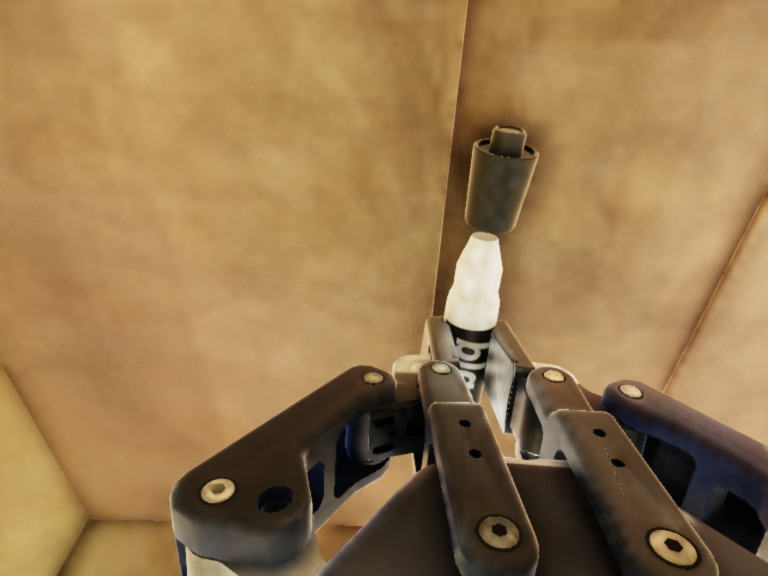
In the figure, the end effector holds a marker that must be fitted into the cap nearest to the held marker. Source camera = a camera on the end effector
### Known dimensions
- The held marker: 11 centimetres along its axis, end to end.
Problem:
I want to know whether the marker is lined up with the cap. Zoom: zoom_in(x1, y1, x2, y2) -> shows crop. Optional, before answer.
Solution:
zoom_in(360, 130, 570, 340)
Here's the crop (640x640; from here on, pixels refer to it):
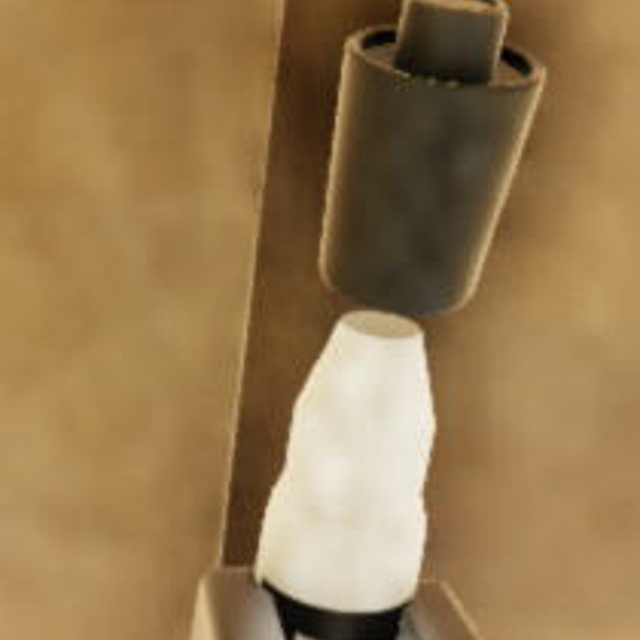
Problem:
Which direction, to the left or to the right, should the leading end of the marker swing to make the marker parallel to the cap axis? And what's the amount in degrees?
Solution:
Right, 2°
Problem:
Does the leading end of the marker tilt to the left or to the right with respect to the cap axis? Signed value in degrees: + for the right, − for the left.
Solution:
-2
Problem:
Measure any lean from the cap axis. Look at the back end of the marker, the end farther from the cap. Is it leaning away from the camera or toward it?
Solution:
Toward it
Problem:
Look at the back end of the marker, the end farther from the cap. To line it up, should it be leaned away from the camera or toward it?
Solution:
Away
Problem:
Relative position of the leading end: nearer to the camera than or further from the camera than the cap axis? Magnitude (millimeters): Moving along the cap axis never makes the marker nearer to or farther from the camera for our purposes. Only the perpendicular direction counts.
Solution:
Nearer, 2.3 mm
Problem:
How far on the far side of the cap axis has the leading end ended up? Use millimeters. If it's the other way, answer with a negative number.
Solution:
-2.3
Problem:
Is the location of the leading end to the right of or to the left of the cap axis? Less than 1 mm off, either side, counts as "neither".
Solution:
neither
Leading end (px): (381, 324)
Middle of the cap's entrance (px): (394, 278)
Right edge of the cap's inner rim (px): (468, 292)
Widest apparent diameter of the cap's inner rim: 148 px
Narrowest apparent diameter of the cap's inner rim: 61 px
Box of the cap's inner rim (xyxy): [321, 246, 468, 313]
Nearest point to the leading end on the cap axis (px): (386, 315)
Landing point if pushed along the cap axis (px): (389, 287)
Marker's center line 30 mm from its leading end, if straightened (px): (327, 561)
